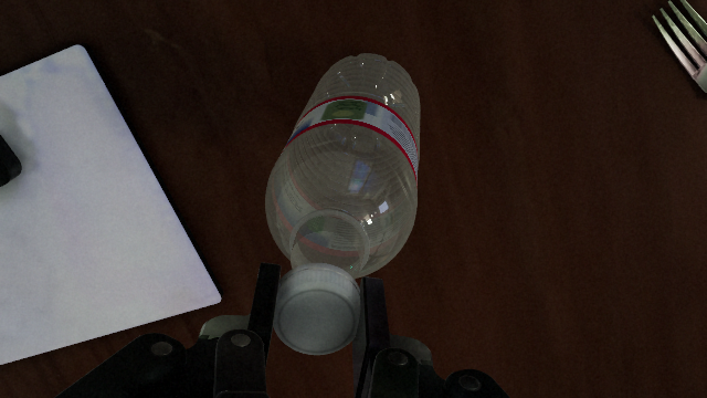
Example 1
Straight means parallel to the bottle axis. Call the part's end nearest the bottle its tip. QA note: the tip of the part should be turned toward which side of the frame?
Right
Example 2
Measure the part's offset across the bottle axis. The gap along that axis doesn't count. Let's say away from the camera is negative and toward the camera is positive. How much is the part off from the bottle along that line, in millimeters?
-4.1 mm
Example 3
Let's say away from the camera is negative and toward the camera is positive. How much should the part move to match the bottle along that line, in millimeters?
+4.1 mm
